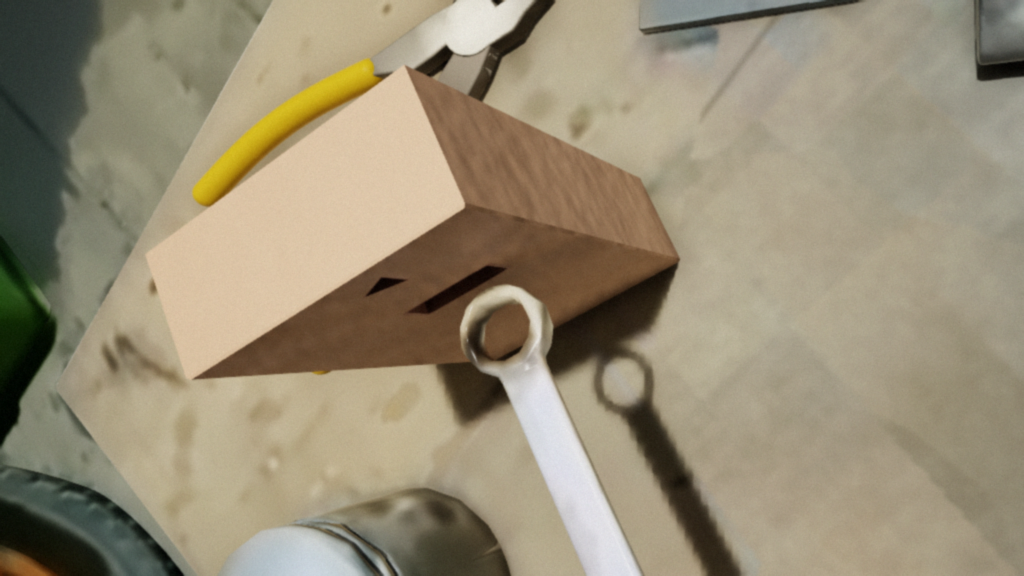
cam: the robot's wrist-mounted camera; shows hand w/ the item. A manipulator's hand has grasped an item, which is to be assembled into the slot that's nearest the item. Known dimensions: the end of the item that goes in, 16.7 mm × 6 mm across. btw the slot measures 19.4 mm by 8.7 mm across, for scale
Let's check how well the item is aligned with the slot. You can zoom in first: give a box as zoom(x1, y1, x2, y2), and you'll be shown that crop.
zoom(240, 156, 660, 576)
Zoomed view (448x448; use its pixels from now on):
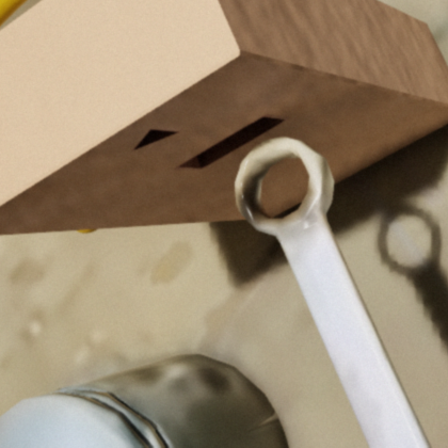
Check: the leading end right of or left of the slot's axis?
Right
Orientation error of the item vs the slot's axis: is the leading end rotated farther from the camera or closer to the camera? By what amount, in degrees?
Farther, 8.7°
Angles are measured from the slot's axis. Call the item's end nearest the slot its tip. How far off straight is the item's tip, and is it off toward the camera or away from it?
8.7°, away from the camera
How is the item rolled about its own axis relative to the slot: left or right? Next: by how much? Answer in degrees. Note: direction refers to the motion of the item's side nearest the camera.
Right, 7.1°
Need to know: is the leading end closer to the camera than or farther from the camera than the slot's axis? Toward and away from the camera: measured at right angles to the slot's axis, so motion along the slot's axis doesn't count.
Closer
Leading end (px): [266, 146]
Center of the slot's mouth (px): [231, 143]
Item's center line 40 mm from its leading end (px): [361, 358]
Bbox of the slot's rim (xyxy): [176, 116, 286, 168]
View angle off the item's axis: 67.2°
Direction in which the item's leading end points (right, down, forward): [-0.39, -0.84, 0.38]
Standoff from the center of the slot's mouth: 4 mm
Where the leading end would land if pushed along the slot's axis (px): [258, 128]
